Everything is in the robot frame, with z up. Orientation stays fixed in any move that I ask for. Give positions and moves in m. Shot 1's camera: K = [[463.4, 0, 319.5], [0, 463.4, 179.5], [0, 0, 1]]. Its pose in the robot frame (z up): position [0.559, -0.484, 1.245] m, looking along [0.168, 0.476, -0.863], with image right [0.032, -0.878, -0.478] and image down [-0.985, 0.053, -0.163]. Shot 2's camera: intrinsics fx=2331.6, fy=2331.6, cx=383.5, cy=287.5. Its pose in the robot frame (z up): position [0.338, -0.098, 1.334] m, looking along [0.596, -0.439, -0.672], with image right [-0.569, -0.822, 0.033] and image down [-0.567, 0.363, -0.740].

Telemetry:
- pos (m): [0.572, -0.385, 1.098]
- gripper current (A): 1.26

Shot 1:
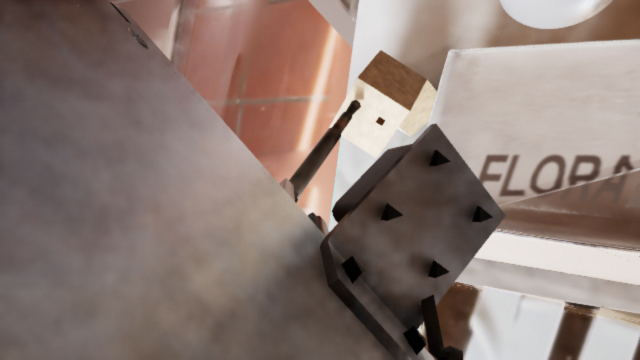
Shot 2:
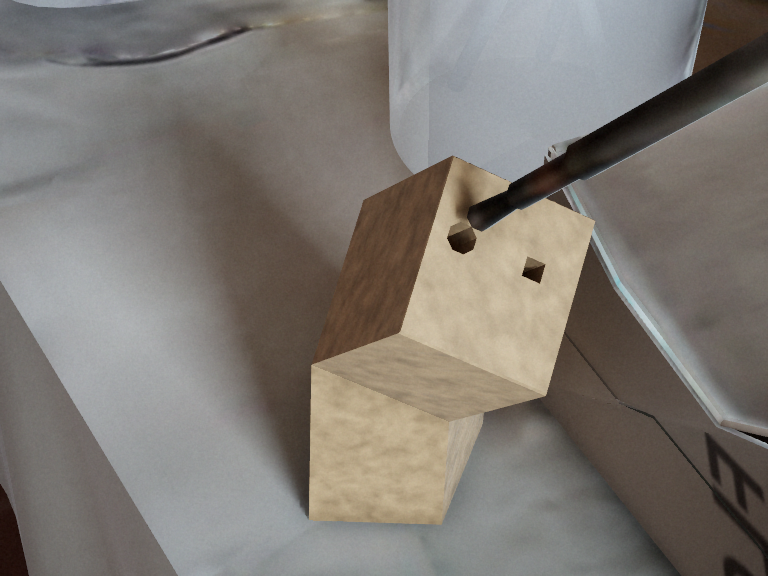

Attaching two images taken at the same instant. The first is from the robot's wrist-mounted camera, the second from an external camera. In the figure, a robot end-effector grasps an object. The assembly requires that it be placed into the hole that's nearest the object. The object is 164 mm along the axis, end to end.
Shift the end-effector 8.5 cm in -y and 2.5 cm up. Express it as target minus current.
[0.000, -0.085, 0.025]
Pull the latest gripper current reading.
1.26 A
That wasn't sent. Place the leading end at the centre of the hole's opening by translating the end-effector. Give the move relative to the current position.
[0.002, 0.003, -0.006]
